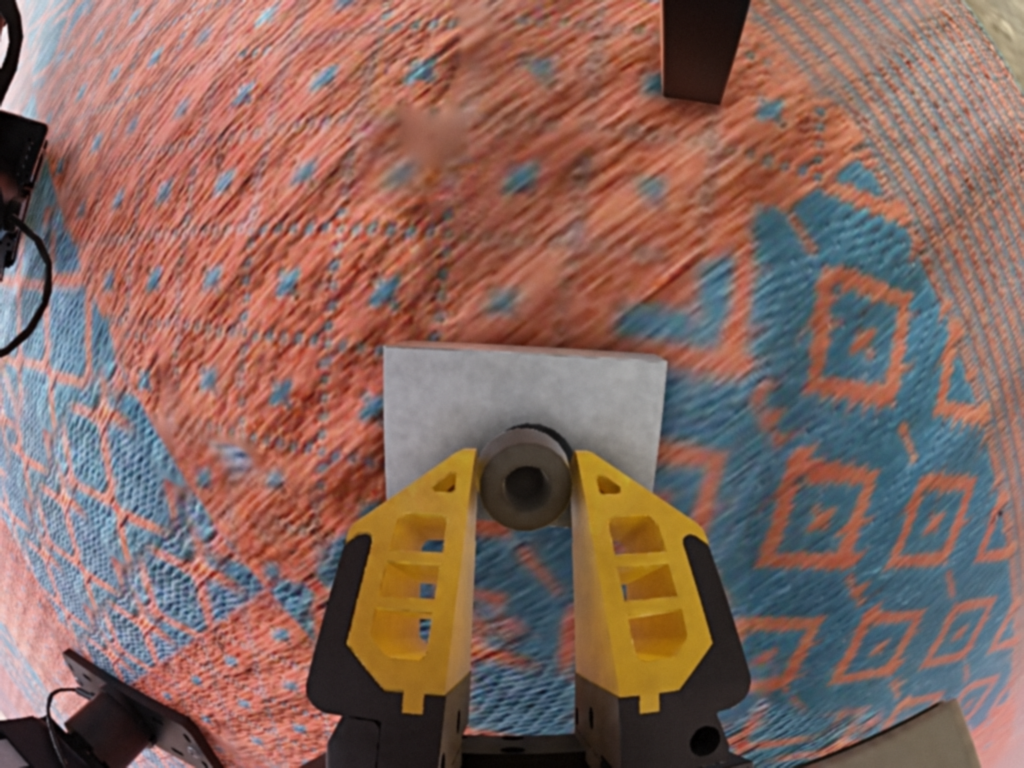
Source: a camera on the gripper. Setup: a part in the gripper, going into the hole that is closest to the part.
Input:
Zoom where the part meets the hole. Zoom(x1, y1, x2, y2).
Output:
zoom(430, 360, 630, 560)
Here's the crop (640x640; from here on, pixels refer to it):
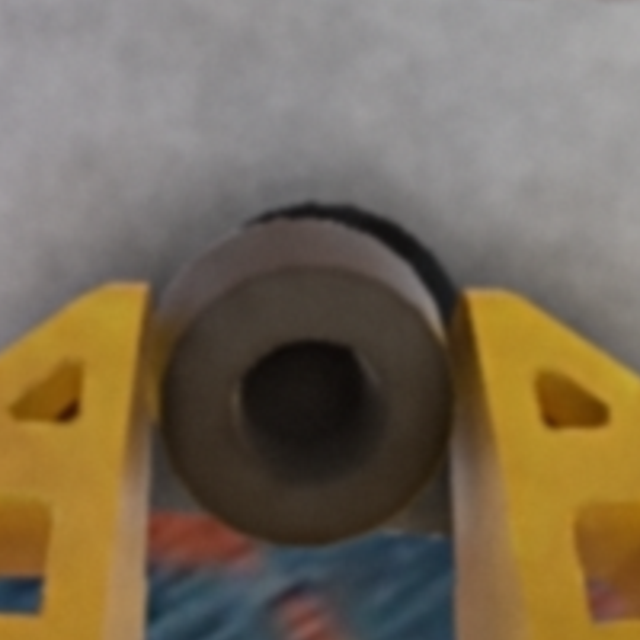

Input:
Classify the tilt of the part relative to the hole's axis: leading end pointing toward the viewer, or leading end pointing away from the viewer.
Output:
away

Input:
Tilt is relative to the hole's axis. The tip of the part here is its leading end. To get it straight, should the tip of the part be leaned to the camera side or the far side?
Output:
Lean it 6° to the camera side.

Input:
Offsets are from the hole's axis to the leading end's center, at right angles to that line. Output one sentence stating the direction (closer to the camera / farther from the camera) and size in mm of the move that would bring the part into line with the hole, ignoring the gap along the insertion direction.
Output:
Move it 1.4 mm farther from the camera.

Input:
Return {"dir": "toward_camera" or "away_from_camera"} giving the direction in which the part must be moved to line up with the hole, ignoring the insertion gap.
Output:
{"dir": "away_from_camera"}

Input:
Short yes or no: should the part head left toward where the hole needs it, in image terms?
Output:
No

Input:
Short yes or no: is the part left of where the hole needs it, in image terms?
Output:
Yes

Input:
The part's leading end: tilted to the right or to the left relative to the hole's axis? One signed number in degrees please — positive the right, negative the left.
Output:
-10

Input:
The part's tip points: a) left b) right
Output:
a

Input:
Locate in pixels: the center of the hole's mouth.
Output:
[322, 341]

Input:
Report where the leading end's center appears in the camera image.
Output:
[294, 362]

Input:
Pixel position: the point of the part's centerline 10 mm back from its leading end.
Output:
[305, 399]

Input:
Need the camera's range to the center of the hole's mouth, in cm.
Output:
13.8 cm

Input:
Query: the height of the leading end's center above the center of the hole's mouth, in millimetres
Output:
10.7 mm

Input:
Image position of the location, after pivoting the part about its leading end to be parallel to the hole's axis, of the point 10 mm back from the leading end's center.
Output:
[280, 405]

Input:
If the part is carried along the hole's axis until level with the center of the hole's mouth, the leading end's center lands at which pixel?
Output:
[307, 322]
